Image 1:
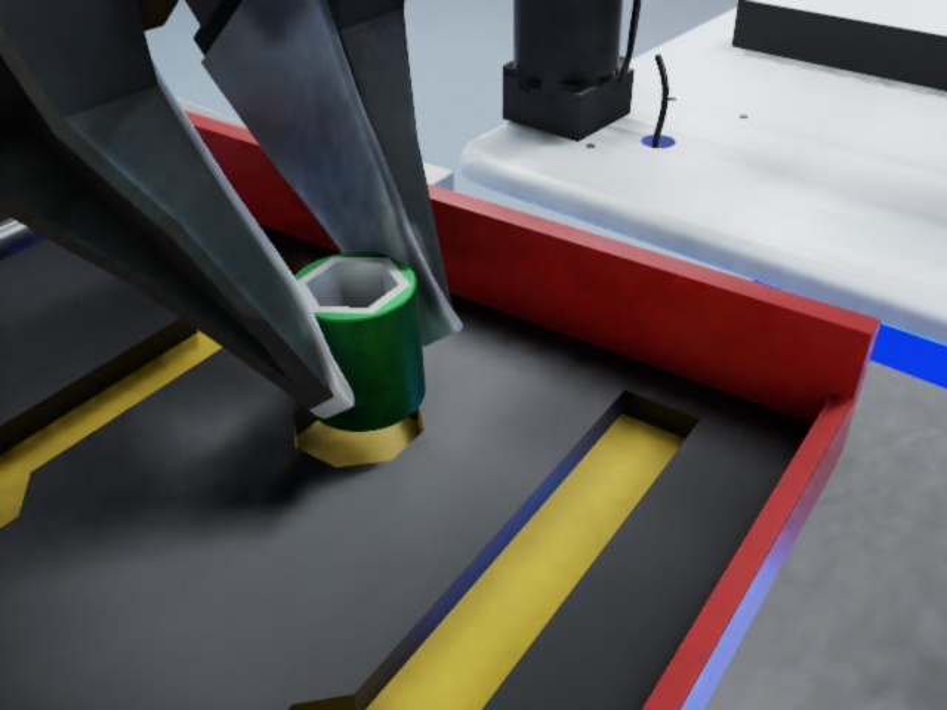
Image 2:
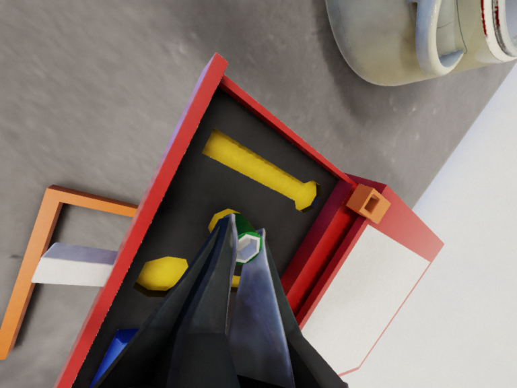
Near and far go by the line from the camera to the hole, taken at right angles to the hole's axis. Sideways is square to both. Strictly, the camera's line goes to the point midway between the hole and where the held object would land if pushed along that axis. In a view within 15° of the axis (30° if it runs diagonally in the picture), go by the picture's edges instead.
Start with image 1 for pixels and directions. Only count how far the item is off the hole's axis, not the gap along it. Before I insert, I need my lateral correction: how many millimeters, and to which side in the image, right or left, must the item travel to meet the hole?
2.0 mm, left

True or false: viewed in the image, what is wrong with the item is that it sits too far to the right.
True

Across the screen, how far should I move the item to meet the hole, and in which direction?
2.0 mm to the left

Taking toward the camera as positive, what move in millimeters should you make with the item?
-2.0 mm

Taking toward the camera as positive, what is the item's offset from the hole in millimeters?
2.0 mm

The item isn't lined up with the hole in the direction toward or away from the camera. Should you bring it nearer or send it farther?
Farther

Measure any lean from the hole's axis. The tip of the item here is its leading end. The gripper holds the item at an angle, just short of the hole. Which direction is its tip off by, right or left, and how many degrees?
Right, 2 degrees

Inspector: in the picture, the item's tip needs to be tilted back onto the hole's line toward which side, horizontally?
Left

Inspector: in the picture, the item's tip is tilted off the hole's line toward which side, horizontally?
Right
